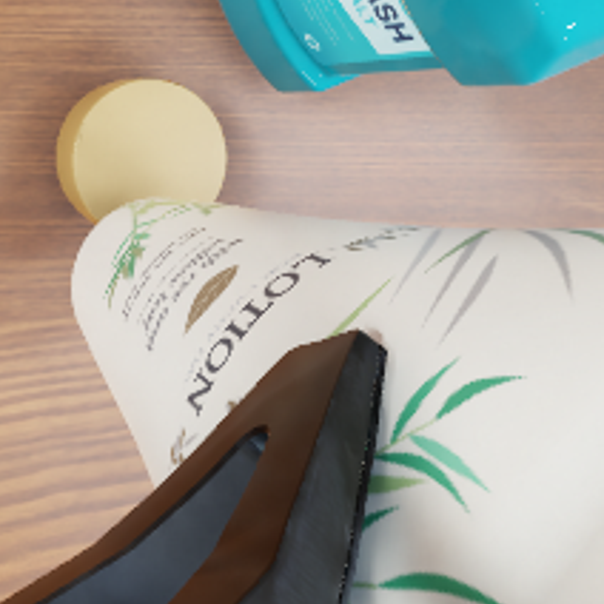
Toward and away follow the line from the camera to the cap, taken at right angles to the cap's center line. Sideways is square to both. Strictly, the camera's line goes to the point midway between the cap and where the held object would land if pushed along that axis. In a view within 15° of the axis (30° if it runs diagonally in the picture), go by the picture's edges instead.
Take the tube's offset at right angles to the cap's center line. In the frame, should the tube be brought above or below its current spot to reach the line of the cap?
Above
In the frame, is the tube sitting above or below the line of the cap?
Below
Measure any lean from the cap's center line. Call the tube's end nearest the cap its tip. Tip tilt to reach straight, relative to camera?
6° toward the camera.
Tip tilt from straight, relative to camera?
6° away from the camera.
